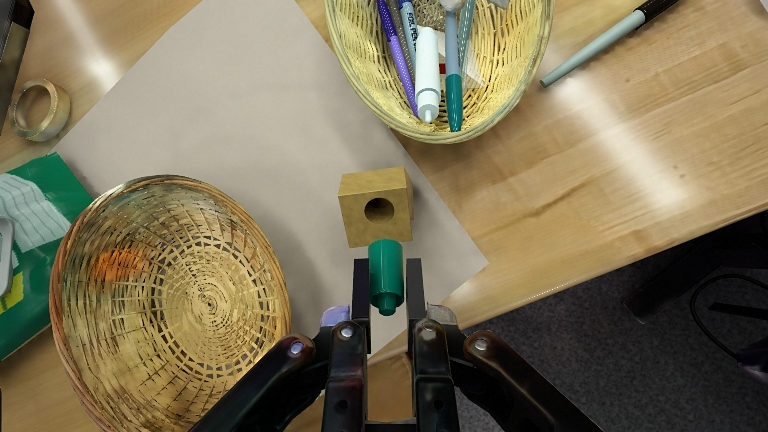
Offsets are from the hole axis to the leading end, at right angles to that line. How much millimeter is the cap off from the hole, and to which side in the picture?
3.2 mm to the right
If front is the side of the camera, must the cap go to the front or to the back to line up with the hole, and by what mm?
To the back, 4.0 mm.
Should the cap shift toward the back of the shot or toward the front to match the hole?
Toward the back
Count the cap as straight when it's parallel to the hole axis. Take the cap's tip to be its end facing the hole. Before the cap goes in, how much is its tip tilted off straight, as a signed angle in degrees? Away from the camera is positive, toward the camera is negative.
-16.7°
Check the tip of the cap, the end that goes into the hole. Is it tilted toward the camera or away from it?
Toward the camera
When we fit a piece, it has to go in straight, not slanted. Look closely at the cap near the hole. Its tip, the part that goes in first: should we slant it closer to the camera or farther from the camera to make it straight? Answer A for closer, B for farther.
B
